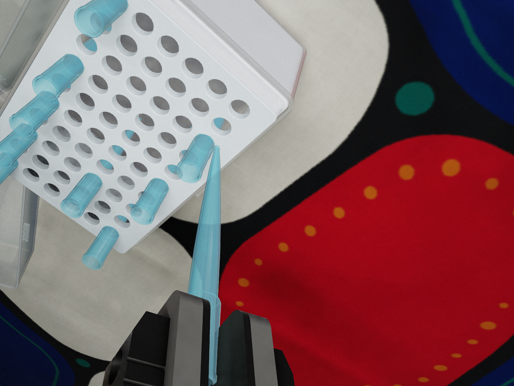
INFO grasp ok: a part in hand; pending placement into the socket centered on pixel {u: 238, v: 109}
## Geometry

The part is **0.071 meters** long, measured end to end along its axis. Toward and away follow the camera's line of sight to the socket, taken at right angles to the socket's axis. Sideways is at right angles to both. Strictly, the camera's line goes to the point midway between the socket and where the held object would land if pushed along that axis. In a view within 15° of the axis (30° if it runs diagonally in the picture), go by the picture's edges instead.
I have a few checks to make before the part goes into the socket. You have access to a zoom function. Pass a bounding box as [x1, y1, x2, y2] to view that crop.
[70, 30, 300, 260]
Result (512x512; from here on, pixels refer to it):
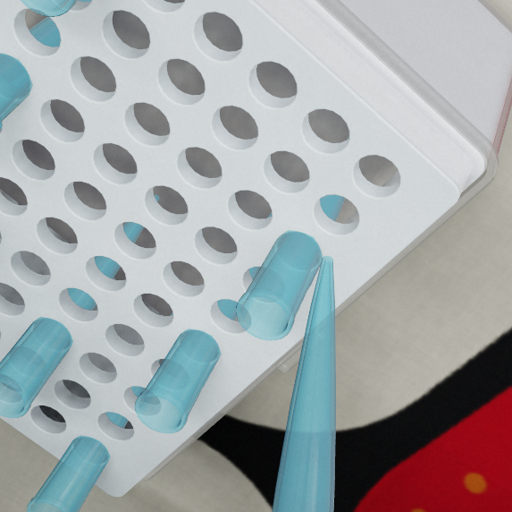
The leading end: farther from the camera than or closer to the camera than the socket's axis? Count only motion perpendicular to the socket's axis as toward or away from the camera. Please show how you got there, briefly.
Leading end at (327, 259), socket at (376, 177)
Gap along the axis ≈ 31.0 mm
Pushed straight in, it lands at (381, 150)
Its miss has a component of 26.0 px closer to the camera
Scale that way ≈ 5.48 px/mm
Offset = 26.0 / 5.48 = 4.7 mm
So: Closer
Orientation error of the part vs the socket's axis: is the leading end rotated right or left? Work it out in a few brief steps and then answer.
Leading end at (327, 259)
30 mm back along its center line: (310, 434)
If it were straight, that would be at (257, 403)
The difference has a component of 62.0 px right
At about 8.72 px/mm, that's 62.0 / 8.72 = 7.1 mm
Its tail end leans asin(7.1 / 30) = 14° that way, so its leading end points left
So: Left
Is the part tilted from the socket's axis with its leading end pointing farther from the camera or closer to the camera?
Closer
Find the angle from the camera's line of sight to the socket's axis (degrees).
33°
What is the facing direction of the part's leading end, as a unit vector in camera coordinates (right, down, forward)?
[0.01, -0.74, 0.67]
